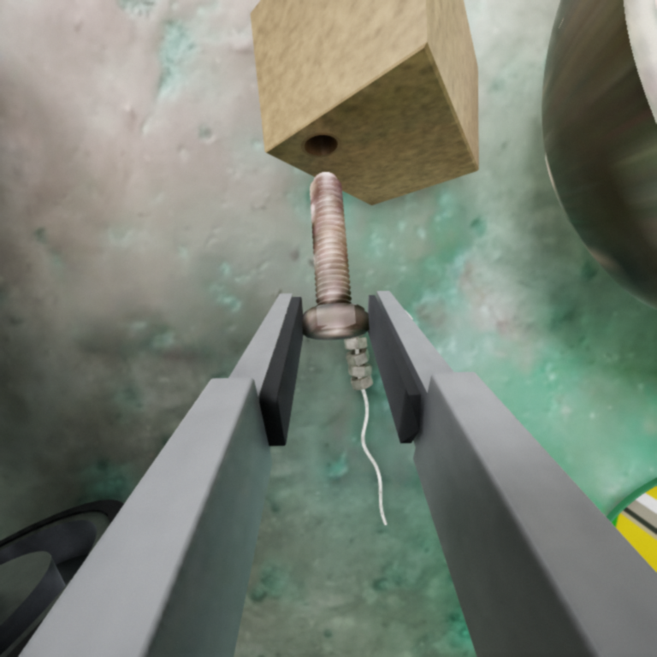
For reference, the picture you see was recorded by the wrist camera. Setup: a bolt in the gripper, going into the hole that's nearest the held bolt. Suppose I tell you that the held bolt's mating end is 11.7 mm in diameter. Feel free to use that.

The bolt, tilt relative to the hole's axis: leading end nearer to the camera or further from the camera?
further
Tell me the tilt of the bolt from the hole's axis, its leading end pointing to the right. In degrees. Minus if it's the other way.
0
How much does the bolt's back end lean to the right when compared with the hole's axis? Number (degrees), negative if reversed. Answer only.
0
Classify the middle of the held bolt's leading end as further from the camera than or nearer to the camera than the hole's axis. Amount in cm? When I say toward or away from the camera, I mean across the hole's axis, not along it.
nearer, 0.35 cm
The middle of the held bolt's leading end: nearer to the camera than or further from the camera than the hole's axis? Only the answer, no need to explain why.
nearer
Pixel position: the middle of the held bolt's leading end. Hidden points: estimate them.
[325, 182]
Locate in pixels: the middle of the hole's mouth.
[321, 145]
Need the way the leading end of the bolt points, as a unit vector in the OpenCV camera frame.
[-0.06, -0.97, 0.22]
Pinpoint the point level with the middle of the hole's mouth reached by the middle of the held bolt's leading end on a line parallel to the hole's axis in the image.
[322, 139]
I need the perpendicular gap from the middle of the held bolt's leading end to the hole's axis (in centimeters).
0.35 cm
